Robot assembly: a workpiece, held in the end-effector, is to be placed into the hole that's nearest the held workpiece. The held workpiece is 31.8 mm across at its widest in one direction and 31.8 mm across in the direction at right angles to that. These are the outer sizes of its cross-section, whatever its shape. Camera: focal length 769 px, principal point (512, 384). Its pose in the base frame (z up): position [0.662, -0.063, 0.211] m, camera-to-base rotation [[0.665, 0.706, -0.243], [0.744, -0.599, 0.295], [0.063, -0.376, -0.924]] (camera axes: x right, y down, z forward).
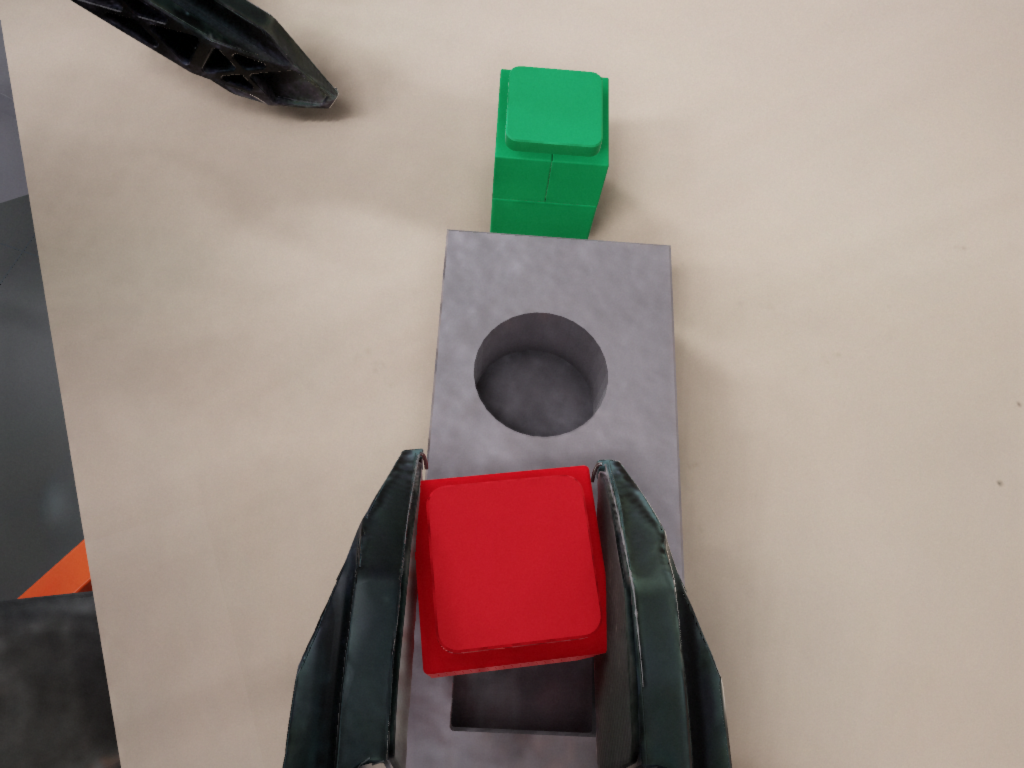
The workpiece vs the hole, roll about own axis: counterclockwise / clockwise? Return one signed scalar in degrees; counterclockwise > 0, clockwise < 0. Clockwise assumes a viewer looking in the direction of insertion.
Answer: +9

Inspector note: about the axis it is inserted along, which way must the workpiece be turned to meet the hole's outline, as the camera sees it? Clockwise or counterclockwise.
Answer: clockwise
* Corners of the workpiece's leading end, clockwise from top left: (418, 524), (560, 510), (581, 659), (429, 678)

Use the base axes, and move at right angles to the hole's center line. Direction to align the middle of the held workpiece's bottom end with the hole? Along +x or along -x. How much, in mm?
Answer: +x, 14 mm
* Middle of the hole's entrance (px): (532, 649)

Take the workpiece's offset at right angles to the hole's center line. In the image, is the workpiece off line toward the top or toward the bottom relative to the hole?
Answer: Toward the top

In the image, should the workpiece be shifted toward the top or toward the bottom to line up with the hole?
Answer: Toward the bottom

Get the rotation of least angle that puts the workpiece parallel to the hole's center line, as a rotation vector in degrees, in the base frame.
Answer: [0, -1, 0]

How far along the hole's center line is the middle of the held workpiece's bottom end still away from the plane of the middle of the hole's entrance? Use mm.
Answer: Hard to tell from nearly end-on: probably 0 to 15 mm. A side view would settle it.

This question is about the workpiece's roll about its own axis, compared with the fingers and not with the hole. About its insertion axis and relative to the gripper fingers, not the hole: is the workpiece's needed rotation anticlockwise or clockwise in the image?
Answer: clockwise

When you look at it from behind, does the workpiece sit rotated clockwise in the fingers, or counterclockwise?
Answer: counterclockwise
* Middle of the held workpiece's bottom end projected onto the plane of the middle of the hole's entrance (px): (496, 593)
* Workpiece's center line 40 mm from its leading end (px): (511, 561)

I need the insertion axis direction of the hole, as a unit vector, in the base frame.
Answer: [0.00, 0.00, -1.00]

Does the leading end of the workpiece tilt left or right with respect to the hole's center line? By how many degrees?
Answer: Left, 1°

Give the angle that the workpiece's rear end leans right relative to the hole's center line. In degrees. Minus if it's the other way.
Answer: +1
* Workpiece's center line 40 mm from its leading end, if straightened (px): (508, 560)
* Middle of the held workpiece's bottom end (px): (497, 590)

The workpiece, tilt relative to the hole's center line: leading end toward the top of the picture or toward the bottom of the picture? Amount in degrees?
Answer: 0°
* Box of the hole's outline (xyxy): [449, 566, 609, 737]
